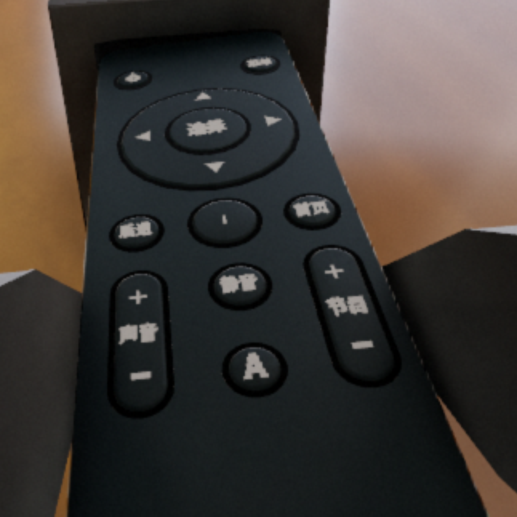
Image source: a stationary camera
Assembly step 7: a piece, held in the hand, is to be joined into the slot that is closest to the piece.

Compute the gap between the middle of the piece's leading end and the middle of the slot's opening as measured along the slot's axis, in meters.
0.001 m
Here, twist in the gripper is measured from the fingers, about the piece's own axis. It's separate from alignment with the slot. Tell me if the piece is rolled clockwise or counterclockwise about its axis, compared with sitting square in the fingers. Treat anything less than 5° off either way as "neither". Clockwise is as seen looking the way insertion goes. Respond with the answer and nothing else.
neither
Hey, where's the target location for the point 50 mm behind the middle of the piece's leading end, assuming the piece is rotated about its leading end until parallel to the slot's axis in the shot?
[217, 239]
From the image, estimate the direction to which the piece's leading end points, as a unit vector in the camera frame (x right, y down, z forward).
[-0.03, -0.54, 0.84]
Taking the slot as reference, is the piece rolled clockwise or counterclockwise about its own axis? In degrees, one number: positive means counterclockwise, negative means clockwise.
3.2
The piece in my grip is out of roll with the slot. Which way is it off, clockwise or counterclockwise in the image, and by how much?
Counterclockwise, by 3.2°.
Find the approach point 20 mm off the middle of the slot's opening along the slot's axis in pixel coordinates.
[196, 121]
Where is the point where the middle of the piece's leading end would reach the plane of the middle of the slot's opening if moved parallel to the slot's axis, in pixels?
[192, 68]
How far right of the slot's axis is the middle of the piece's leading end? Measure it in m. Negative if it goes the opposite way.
0.001
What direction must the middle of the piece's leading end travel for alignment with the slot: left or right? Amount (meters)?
Left, 0.001 m
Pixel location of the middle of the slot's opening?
[188, 68]
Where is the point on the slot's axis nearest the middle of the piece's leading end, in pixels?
[189, 70]
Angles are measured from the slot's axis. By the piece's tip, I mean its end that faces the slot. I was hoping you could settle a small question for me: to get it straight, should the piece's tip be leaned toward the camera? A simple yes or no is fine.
Yes
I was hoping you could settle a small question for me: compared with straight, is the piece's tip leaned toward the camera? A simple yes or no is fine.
No
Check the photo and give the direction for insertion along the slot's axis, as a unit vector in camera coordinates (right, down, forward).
[-0.03, -0.58, 0.82]
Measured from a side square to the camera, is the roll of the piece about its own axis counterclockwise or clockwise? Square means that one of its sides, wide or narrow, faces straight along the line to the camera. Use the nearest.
Clockwise
